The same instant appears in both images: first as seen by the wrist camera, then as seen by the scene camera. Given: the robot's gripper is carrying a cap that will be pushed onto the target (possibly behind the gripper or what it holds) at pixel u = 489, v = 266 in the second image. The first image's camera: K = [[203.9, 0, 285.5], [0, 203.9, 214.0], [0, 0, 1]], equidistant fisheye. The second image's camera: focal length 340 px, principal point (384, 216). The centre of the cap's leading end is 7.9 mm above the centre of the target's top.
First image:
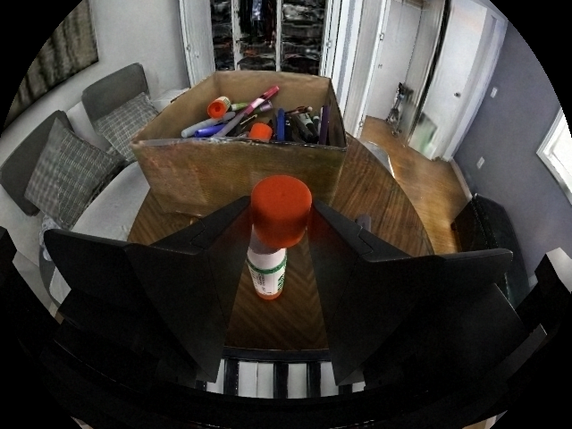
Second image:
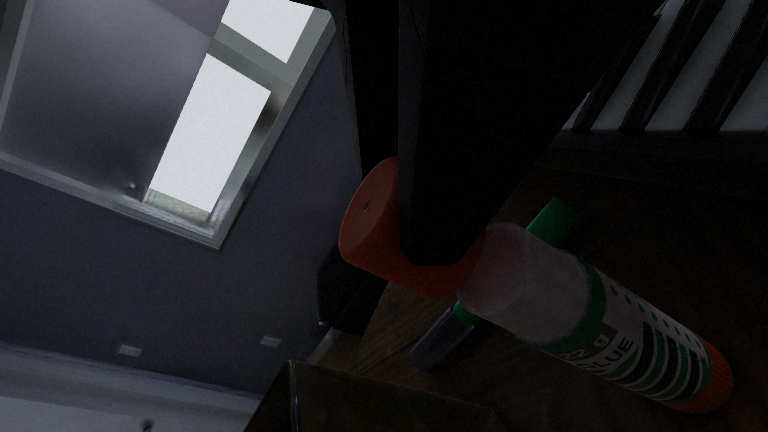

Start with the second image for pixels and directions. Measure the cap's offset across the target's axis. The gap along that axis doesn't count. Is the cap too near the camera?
No
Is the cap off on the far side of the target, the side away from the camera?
Yes
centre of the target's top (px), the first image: (265, 235)
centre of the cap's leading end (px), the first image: (279, 225)
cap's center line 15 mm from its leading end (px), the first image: (280, 206)
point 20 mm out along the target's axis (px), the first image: (263, 212)
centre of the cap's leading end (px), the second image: (446, 247)
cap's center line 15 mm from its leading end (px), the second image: (396, 221)
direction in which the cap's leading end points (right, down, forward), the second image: [0.82, 0.43, 0.39]
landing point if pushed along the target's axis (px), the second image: (469, 260)
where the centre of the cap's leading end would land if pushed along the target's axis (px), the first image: (279, 233)
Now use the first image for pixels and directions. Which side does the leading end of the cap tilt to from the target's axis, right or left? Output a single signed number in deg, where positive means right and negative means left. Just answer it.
-0.5
